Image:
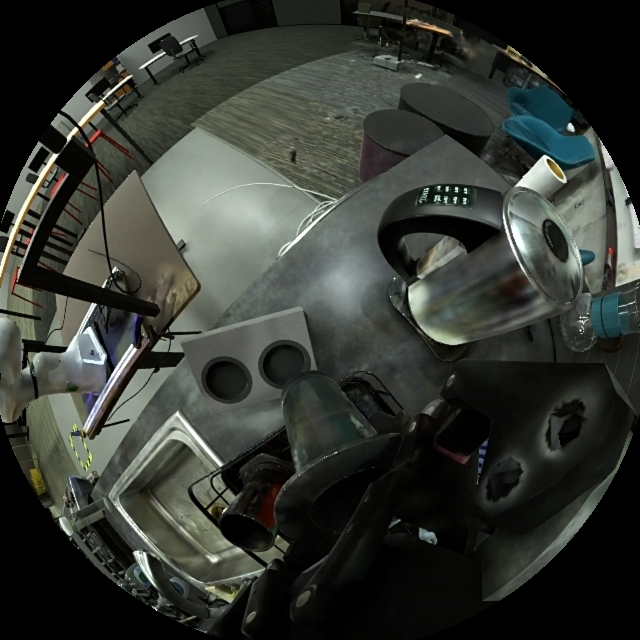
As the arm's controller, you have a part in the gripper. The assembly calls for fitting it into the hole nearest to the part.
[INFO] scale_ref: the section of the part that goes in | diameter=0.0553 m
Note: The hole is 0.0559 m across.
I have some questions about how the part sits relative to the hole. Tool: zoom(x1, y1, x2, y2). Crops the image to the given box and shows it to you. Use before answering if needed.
zoom(150, 280, 430, 560)
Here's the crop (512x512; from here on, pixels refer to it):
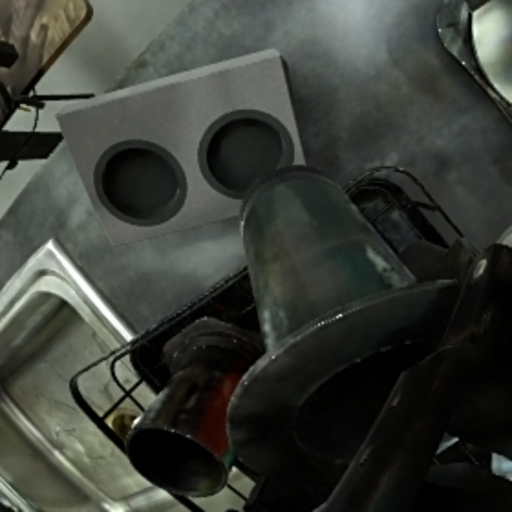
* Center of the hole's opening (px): (246, 156)
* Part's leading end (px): (294, 216)
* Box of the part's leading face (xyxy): [238, 164, 346, 263]
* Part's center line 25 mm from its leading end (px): (305, 240)
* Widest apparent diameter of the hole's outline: 80 px
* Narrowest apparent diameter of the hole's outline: 74 px
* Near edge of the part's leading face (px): (277, 167)
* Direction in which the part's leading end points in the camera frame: [-0.23, -0.12, 0.97]
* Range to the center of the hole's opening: 28.9 cm
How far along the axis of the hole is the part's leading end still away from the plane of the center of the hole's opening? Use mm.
Can't tell exactly at this size: roughly 71 to 101 mm. A closer look would settle it.
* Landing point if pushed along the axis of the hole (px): (266, 148)
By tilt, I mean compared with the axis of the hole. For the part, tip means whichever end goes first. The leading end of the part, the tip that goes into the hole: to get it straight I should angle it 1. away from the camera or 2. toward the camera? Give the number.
2
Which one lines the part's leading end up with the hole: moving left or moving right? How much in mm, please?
14.3 mm left
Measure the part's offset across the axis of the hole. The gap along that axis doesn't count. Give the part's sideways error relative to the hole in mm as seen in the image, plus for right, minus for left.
+14.3 mm
